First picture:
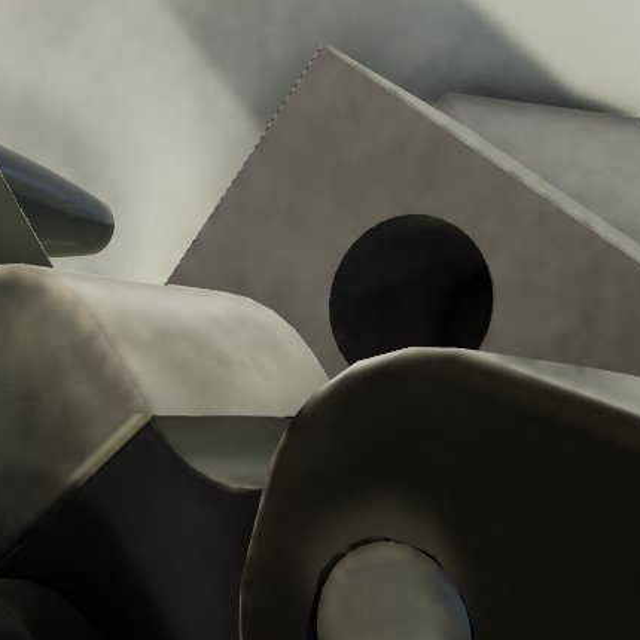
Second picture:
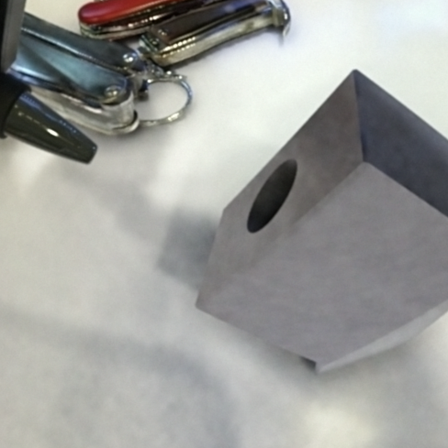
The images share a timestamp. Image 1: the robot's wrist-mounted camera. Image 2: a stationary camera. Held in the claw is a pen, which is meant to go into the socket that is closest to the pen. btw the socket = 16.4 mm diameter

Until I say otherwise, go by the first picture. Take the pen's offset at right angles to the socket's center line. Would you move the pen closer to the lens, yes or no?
Yes
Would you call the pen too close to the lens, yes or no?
No
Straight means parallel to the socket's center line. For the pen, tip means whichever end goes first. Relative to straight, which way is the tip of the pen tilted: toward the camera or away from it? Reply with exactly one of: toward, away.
toward
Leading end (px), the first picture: (97, 228)
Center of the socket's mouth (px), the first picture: (408, 301)
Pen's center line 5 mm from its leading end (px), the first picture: (53, 217)
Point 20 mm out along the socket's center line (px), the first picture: (299, 266)
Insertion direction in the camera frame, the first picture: [0.56, 0.18, 0.81]
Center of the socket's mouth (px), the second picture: (271, 195)
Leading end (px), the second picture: (94, 156)
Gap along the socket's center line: 32.1 mm
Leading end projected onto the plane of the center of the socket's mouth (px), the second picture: (238, 242)
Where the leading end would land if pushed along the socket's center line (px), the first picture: (301, 290)
